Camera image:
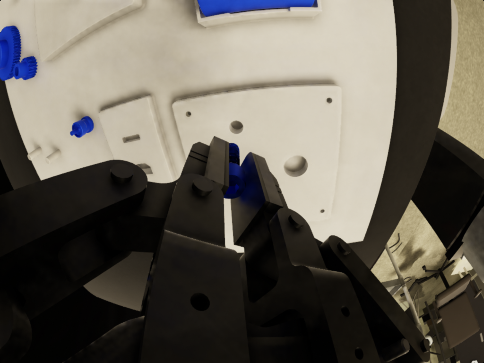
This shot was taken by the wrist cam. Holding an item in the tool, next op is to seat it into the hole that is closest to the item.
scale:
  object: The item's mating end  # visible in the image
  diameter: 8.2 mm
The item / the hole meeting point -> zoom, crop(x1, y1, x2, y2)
crop(180, 110, 280, 210)
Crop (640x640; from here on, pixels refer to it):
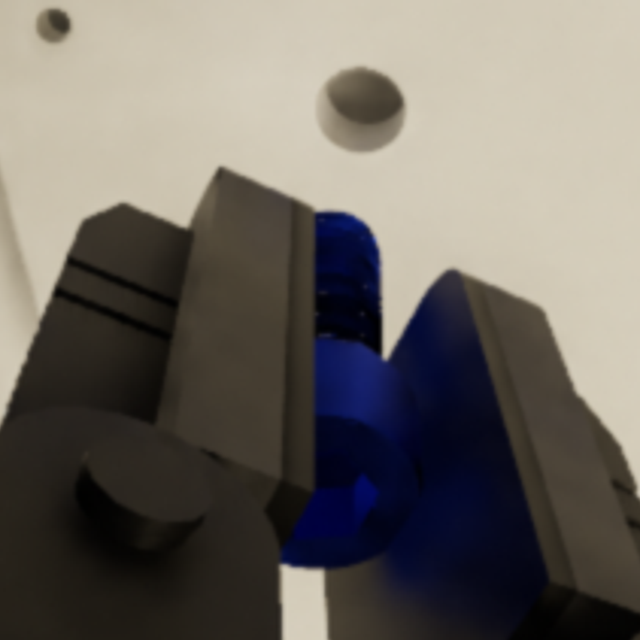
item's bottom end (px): [328, 256]
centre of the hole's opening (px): [359, 110]
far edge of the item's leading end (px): [315, 299]
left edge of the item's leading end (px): [276, 245]
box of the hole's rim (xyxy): [315, 68, 403, 152]
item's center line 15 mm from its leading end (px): [323, 368]
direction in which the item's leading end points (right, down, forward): [-0.02, -0.63, 0.77]
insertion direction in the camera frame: [0.07, -0.55, 0.84]
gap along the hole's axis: 33.7 mm
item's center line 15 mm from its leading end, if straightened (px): [303, 348]
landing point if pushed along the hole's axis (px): [365, 118]

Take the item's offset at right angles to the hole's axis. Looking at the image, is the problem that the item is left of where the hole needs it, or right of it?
It's right of it.

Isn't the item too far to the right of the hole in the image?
Yes

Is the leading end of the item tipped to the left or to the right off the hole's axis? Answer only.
left

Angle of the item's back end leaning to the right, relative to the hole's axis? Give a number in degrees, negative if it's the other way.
6

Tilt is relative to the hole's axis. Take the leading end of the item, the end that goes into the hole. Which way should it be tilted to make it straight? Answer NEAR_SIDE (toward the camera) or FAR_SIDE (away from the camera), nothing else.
FAR_SIDE

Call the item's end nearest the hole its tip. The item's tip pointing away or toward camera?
toward
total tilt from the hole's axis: 8°
